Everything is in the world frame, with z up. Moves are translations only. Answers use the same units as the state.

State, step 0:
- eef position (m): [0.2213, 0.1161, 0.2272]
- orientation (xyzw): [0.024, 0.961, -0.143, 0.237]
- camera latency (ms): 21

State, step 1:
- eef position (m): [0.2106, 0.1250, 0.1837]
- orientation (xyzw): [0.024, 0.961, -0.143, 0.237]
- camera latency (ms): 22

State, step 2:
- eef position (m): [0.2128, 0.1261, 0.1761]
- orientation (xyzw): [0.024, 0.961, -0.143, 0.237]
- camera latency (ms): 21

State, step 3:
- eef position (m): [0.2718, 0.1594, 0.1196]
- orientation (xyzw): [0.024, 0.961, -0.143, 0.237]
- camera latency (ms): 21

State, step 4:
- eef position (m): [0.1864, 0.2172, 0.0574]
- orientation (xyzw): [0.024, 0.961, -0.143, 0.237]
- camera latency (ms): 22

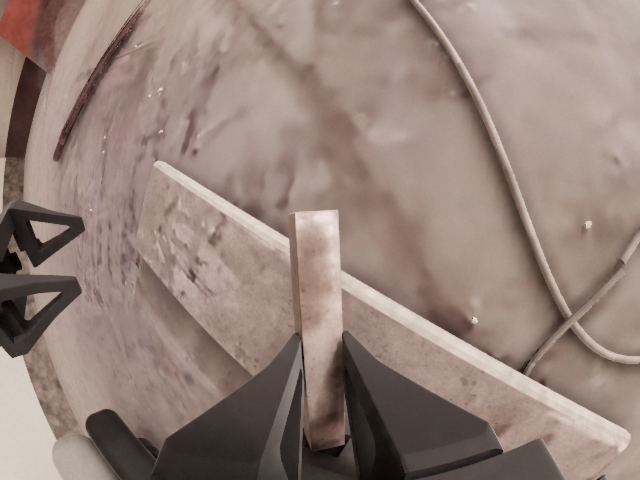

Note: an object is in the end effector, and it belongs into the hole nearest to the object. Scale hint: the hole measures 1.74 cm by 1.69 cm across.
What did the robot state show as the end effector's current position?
[0.1864, 0.2172, 0.0574]
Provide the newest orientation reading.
[0.024, 0.961, -0.143, 0.237]
